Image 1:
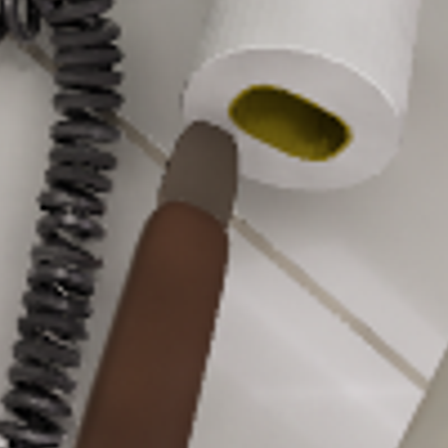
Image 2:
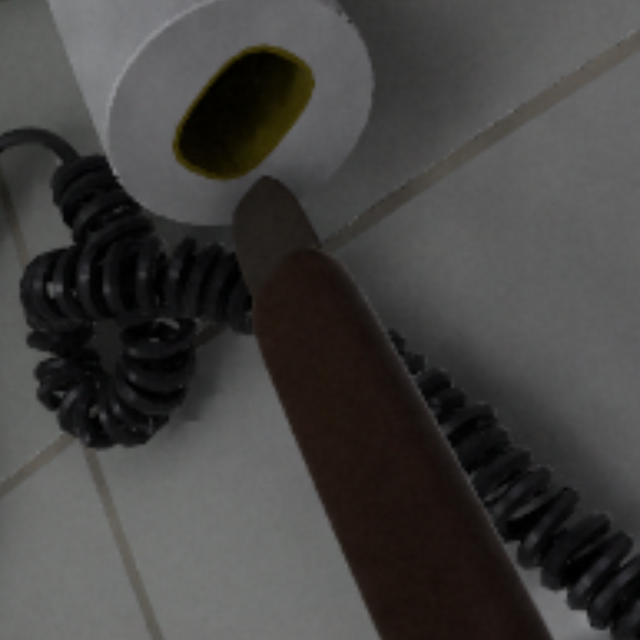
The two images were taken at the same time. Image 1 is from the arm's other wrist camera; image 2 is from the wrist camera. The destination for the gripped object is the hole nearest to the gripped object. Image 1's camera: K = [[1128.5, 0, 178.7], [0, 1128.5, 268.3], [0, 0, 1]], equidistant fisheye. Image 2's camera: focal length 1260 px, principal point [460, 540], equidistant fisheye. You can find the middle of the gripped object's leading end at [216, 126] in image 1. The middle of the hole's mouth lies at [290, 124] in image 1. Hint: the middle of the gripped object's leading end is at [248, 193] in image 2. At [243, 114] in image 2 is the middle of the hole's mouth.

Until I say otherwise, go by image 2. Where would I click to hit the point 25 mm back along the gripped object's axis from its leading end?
[295, 290]
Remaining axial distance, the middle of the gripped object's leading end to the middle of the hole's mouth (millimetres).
1.1 mm
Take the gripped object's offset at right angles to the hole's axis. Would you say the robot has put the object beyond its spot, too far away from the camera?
Yes
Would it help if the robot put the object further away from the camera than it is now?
No
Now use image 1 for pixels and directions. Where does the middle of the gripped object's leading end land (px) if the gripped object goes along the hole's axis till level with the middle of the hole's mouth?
[217, 122]
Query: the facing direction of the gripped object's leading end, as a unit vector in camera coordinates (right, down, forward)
[0.22, -0.82, 0.52]
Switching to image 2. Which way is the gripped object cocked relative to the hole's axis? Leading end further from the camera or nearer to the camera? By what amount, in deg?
Further, 1 degree
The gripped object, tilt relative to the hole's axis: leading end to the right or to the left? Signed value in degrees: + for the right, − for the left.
+1
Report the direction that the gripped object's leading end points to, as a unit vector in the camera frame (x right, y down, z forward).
[-0.39, -0.76, 0.53]
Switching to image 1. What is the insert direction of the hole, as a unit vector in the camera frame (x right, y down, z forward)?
[0.22, -0.84, 0.50]
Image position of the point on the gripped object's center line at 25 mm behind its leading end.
[188, 228]
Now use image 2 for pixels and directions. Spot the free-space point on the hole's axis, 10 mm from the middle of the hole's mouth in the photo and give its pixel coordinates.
[262, 149]
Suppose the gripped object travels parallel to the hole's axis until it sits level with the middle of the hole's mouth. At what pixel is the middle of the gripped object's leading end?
[246, 189]
